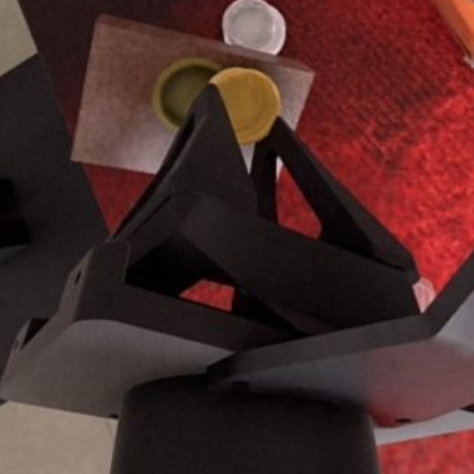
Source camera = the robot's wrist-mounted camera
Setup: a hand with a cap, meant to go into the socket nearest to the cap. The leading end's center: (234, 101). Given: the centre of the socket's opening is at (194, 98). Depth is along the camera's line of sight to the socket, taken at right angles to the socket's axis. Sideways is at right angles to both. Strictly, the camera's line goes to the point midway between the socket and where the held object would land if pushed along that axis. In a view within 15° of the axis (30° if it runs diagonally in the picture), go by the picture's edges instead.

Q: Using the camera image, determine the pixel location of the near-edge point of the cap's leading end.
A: (221, 70)

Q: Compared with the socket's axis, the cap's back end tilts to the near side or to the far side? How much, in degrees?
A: 5 degrees to the near side

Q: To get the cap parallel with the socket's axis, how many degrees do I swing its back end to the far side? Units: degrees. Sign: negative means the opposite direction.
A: 5

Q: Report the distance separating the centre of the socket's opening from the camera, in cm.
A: 19.2 cm

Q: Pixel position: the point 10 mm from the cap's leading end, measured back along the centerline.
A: (241, 106)

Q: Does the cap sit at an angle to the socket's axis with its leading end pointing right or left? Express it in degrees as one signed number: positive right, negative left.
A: -10

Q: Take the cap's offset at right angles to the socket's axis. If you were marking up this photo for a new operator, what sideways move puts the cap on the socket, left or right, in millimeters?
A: Left, 16 mm

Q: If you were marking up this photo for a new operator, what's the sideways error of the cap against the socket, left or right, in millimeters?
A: Right, 16 mm

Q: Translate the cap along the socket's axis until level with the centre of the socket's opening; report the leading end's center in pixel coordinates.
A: (229, 91)

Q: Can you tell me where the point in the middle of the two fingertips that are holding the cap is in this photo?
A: (237, 109)

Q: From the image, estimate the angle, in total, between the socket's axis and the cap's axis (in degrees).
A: 11
